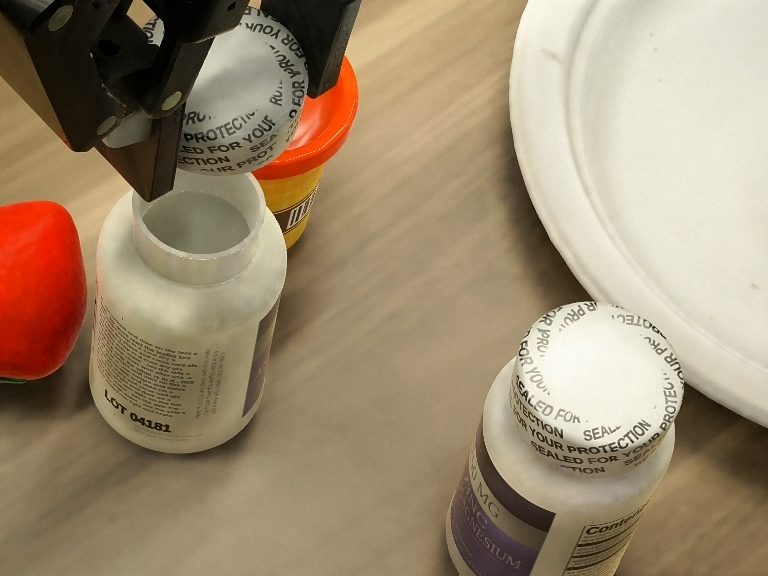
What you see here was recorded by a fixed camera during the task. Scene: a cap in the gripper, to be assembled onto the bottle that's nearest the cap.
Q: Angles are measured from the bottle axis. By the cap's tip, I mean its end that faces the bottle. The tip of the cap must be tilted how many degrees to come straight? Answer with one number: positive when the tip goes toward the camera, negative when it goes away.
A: +2°
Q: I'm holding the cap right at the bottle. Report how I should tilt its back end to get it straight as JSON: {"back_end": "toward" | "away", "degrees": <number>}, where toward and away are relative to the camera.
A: {"back_end": "away", "degrees": 2}
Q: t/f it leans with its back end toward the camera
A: true
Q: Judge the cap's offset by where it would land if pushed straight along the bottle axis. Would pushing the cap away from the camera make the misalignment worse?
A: Yes
